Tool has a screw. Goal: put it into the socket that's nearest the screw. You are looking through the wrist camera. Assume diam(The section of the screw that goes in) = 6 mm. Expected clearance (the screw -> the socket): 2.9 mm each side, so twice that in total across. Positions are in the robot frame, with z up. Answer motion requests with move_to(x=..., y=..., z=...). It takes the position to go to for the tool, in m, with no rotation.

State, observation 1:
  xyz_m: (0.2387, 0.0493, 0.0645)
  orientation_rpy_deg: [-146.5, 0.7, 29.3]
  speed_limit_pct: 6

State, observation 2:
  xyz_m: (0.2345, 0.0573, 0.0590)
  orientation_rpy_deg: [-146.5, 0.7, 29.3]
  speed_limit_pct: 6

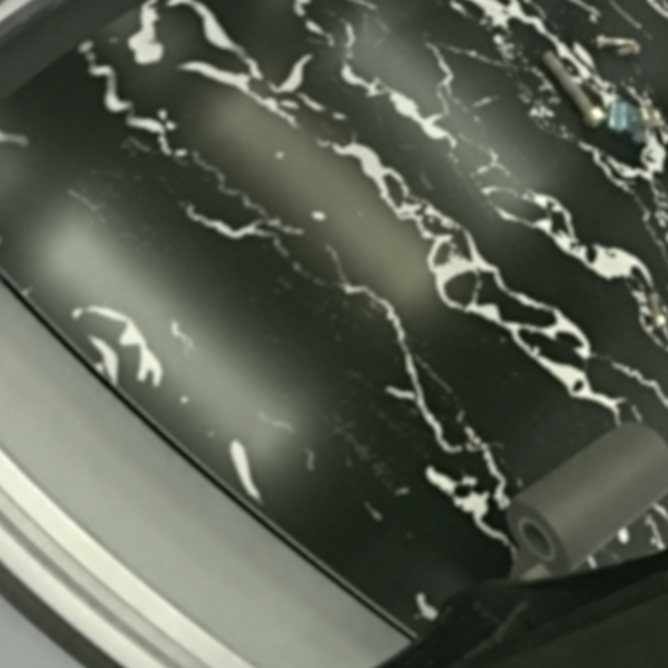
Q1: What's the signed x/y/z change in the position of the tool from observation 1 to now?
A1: (-0.0042, 0.0080, -0.0055)
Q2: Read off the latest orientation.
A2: [-146.5, 0.7, 29.3]
